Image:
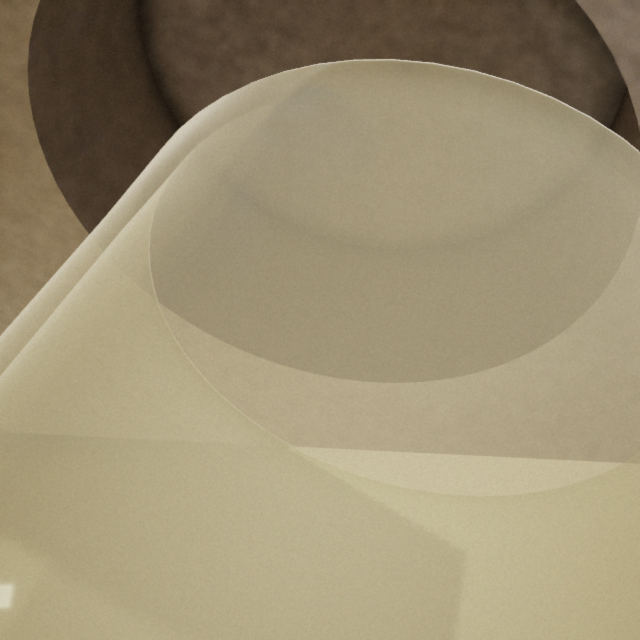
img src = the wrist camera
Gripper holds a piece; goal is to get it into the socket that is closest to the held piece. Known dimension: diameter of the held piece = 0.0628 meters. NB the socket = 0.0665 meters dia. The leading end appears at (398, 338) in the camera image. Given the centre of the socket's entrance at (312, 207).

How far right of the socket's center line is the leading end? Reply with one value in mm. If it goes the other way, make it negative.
+13.5
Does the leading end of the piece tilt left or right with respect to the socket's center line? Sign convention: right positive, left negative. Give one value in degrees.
+3.3
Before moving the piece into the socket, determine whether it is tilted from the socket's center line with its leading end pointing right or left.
Right
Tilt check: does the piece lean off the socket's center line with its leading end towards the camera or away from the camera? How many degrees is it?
Away, 4.8°
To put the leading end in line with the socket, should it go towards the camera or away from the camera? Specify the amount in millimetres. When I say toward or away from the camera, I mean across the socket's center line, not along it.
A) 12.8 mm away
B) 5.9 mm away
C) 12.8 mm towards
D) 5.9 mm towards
D
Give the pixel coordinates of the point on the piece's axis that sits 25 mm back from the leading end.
(334, 546)
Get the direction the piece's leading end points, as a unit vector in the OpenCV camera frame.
[0.30, -0.69, 0.66]
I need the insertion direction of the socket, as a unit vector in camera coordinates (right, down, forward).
[0.26, -0.75, 0.60]
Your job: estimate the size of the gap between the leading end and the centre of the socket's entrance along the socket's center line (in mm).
9.5 mm
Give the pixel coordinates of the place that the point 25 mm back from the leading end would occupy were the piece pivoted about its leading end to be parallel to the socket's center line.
(345, 560)
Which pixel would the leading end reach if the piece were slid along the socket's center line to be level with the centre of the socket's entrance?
(413, 276)
